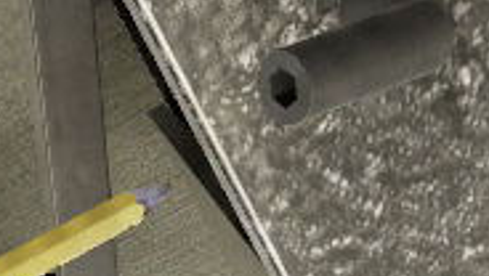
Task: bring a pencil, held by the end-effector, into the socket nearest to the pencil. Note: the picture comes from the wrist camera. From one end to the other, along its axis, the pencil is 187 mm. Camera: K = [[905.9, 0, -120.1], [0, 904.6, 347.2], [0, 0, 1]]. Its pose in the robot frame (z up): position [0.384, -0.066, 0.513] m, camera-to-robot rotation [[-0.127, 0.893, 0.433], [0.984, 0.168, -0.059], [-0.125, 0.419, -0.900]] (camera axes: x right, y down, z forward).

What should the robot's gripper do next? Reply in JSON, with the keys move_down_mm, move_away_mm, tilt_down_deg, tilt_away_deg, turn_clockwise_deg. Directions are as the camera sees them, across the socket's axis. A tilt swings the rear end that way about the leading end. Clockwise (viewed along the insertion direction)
{"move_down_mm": -11.1, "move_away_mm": -2.8, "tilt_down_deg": -6, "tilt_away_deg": 6, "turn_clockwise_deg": 0}
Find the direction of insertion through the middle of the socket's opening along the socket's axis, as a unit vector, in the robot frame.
[-0.36, 0.83, -0.43]
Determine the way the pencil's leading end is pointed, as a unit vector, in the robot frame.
[-0.39, 0.74, -0.55]
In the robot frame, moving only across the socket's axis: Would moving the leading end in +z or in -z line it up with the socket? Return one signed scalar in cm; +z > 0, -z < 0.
-0.07
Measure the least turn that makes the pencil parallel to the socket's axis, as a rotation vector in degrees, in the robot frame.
[8, 2, -3]
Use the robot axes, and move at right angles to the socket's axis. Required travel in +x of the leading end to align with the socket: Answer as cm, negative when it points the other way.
-1.04
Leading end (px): (169, 187)
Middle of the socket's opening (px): (283, 88)
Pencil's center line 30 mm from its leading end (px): (57, 247)
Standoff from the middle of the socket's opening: 3.10 cm
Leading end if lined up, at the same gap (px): (159, 134)
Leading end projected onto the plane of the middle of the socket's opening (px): (291, 140)
